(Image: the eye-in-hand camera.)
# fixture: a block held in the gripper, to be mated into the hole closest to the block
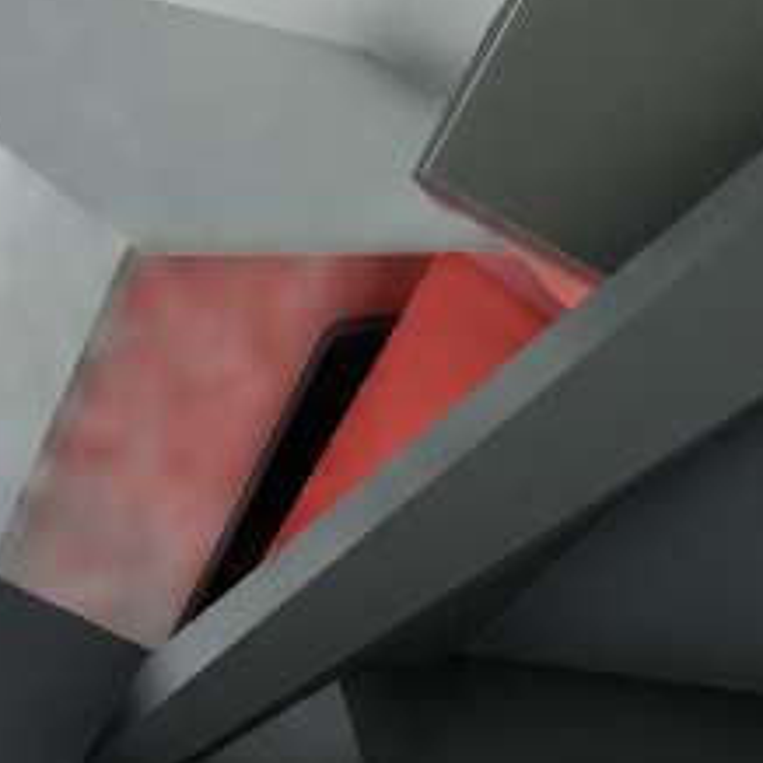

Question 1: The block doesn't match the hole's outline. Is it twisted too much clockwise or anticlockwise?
clockwise
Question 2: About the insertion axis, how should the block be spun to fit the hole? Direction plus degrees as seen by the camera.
CCW 2°
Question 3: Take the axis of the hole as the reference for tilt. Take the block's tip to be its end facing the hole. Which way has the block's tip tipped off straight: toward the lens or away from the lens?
Toward the lens, by 2°.
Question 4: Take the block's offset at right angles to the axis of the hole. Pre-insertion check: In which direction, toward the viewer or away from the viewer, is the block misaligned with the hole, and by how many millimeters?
Toward the viewer, 4.5 mm
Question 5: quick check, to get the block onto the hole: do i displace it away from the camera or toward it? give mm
away from the camera, 4.5 mm
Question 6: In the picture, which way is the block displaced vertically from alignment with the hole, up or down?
Up
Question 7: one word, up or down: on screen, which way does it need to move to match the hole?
down
